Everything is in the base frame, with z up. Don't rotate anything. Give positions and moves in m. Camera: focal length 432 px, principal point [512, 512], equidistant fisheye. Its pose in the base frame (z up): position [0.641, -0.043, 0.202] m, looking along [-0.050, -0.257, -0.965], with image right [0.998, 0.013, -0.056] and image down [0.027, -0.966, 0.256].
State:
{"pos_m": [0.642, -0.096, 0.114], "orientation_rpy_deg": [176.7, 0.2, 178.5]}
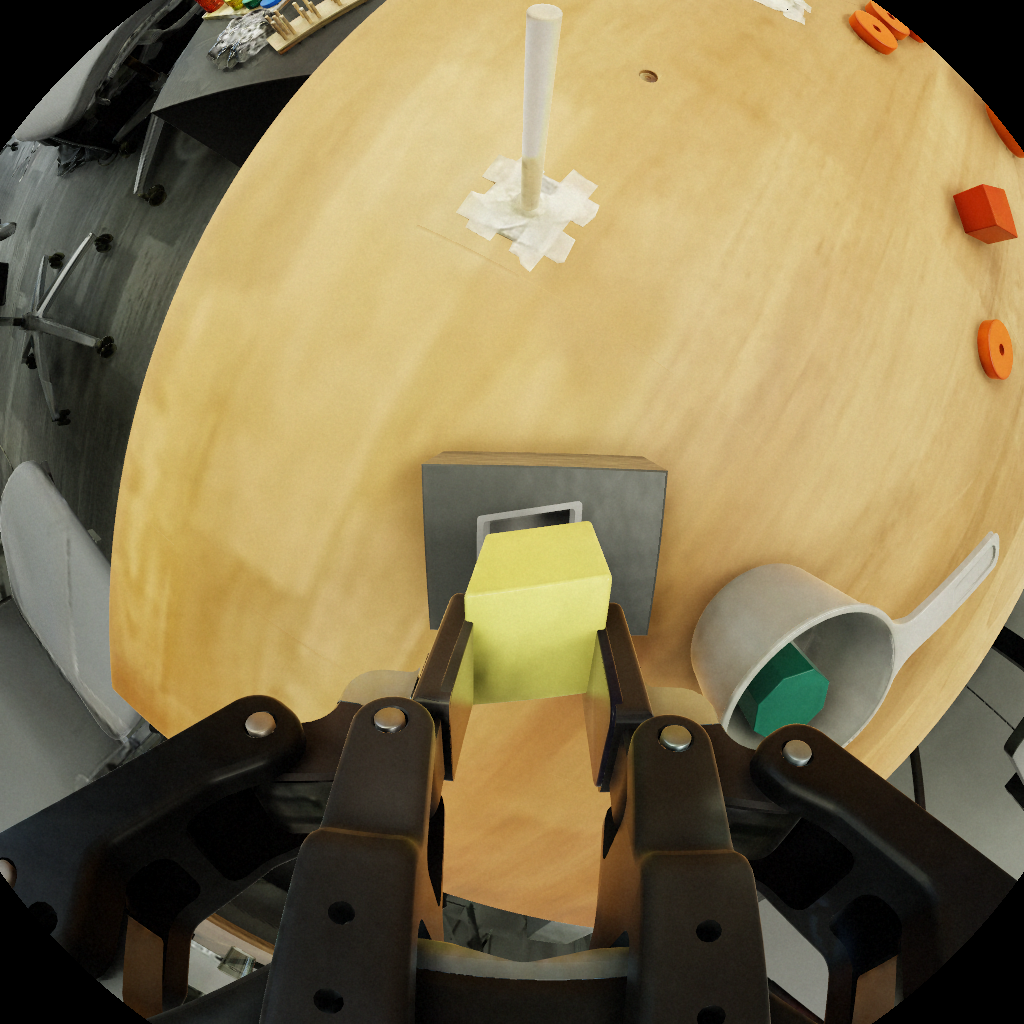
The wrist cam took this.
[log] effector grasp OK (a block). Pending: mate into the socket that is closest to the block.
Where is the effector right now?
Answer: [0.642, -0.096, 0.114]
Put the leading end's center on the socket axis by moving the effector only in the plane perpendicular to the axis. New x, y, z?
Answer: [0.639, -0.101, 0.114]
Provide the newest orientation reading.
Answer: [176.7, 0.2, 178.5]
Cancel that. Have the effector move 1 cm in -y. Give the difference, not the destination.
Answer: [0.000, -0.010, 0.000]
